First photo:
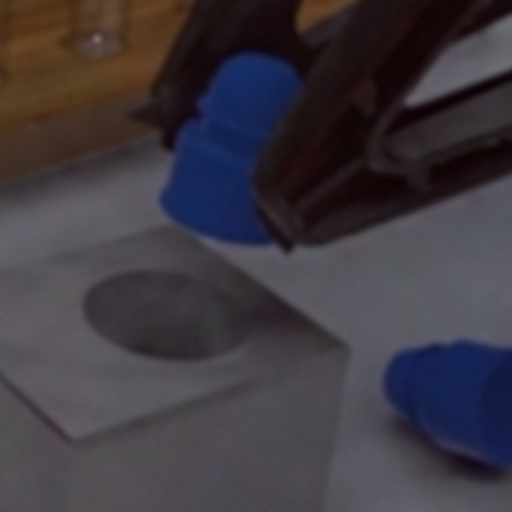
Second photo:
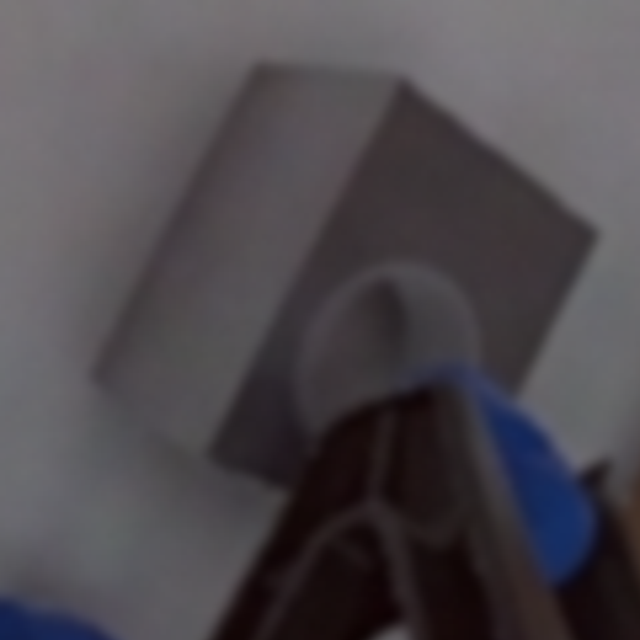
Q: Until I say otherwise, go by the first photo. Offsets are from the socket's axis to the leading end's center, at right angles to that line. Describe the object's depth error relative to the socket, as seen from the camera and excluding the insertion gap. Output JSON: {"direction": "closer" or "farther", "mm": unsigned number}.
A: {"direction": "farther", "mm": 1}

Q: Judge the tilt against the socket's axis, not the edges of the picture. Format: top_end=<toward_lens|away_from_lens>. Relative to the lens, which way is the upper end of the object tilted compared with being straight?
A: top_end=away_from_lens

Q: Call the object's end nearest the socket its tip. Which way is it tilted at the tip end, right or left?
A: left

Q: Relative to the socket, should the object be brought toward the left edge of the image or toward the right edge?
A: It should be brought toward the left edge.

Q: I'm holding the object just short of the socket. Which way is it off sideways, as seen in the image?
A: Right.

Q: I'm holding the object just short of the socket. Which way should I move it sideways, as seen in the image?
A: Left.
